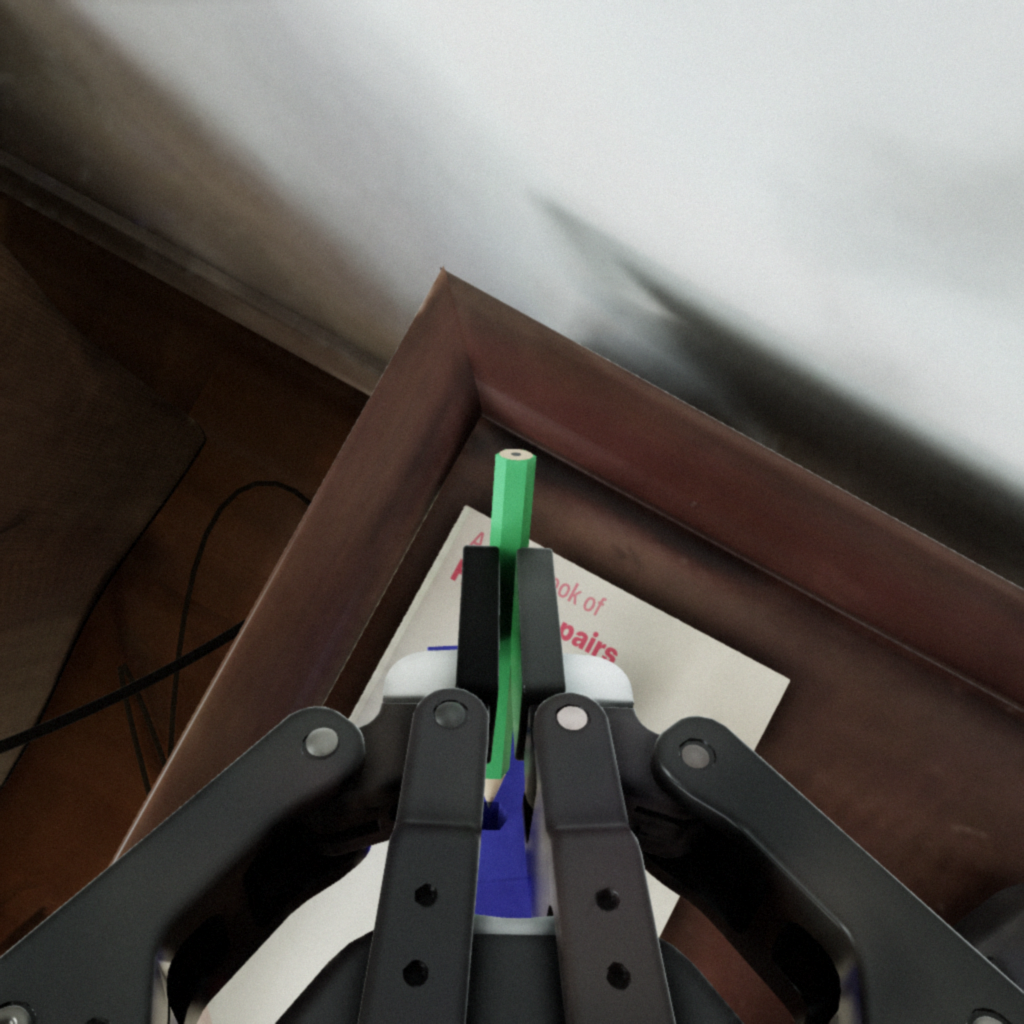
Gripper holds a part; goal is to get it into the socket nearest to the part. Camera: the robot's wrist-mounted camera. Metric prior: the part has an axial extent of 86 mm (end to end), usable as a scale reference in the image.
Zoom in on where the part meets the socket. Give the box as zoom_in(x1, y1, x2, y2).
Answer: zoom_in(390, 730, 530, 870)
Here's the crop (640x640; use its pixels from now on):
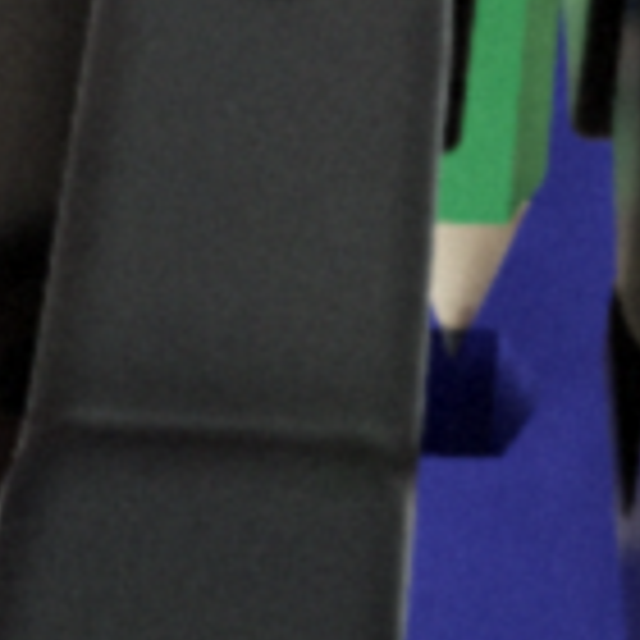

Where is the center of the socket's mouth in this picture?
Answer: [456, 391]

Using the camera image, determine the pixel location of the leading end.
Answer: [452, 355]

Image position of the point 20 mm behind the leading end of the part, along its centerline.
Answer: [476, 32]

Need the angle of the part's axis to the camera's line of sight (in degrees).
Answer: 48°

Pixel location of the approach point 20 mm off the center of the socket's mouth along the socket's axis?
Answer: [475, 115]

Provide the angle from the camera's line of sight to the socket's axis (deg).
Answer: 39°

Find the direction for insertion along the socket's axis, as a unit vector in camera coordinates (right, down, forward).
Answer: [-0.06, 0.85, 0.52]

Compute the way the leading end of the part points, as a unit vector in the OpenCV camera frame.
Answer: [-0.07, 0.92, 0.38]

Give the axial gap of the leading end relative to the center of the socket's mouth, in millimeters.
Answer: 2.5 mm

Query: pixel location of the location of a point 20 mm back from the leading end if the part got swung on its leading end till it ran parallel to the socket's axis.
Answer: [471, 76]

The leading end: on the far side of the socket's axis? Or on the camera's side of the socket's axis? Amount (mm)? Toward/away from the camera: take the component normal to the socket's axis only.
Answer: Far side, 0.2 mm

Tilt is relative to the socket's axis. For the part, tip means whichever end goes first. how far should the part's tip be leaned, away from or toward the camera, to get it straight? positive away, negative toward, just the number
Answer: +9°
